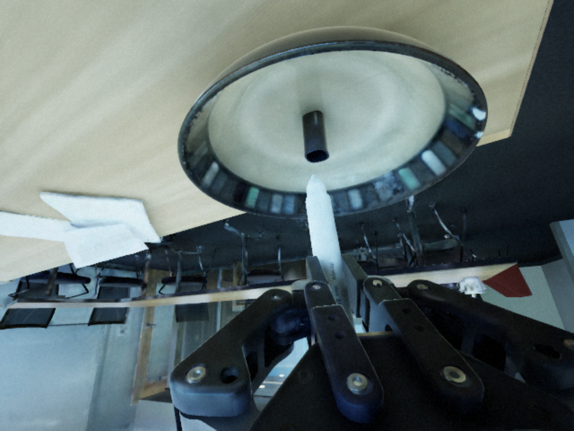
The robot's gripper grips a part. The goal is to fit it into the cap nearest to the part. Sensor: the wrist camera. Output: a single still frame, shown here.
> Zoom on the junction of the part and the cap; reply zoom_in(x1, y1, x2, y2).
zoom_in(260, 120, 360, 220)
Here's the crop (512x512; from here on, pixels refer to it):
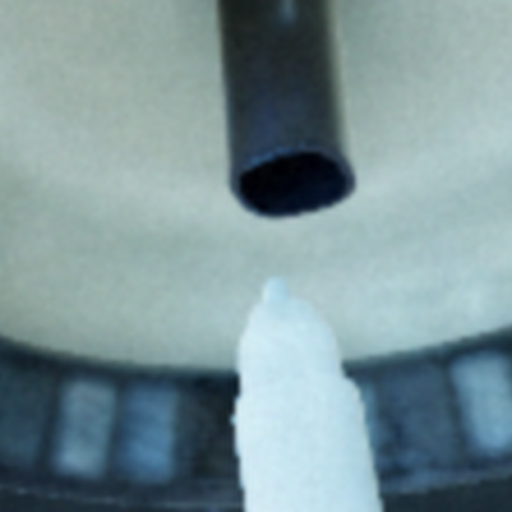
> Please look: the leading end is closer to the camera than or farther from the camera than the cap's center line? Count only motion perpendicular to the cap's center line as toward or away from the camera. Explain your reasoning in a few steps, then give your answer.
Leading end at x=274, y=282, cap at x=292, y=184
Gap along the axis ≈ 8.3 mm
Pushed straight in, it lands at x=270, y=235
Its miss has a component of 48.3 px farther from the camera
Scale that way ≈ 3.48 px/mm
Offset = 48.3 / 3.48 = 13.9 mm
=> farther
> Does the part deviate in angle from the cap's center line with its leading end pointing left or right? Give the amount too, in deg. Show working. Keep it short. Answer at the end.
Leading end at x=274, y=282
30 mm back along its center line: x=301, y=440
If it were straight, that would be at x=291, y=462
The difference has a component of 12.4 px right
At about 6.94 px/mm, that's 12.4 / 6.94 = 1.8 mm
Its rear end leans asin(1.8 / 30) = 3° that way, so its leading end points left
=> left, 3°
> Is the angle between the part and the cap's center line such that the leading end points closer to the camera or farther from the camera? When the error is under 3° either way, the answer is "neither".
farther
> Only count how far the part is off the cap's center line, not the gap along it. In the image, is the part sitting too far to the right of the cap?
No
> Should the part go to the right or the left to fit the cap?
It should go to the right.
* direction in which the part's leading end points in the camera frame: [-0.07, -0.84, 0.54]
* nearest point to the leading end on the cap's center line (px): x=297, y=233
